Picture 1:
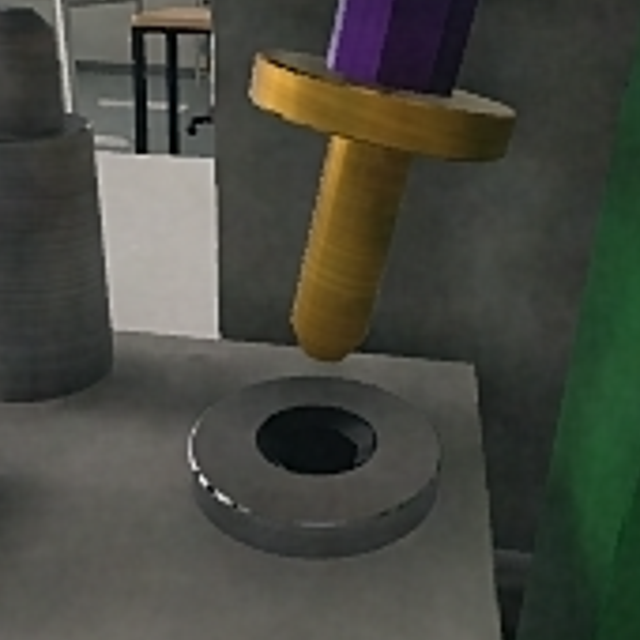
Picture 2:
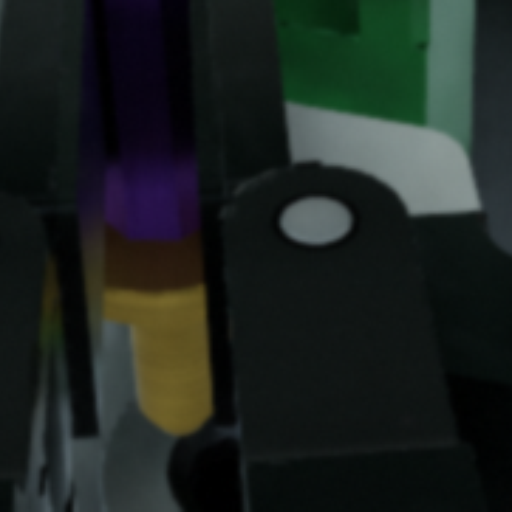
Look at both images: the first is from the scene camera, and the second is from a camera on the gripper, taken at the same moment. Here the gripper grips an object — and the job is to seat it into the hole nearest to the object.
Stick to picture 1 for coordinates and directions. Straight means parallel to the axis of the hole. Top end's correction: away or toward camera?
toward
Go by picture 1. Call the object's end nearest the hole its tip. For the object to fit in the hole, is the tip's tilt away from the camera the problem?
No
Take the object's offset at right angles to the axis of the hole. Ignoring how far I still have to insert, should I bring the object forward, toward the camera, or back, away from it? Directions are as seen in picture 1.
I should bring it forward.
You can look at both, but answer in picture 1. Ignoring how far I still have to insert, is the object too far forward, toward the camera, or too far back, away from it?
It's too far back.
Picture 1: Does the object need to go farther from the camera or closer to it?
Closer to the camera, by 4 mm.
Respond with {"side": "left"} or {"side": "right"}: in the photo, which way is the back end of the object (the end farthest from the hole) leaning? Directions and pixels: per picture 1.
{"side": "right"}
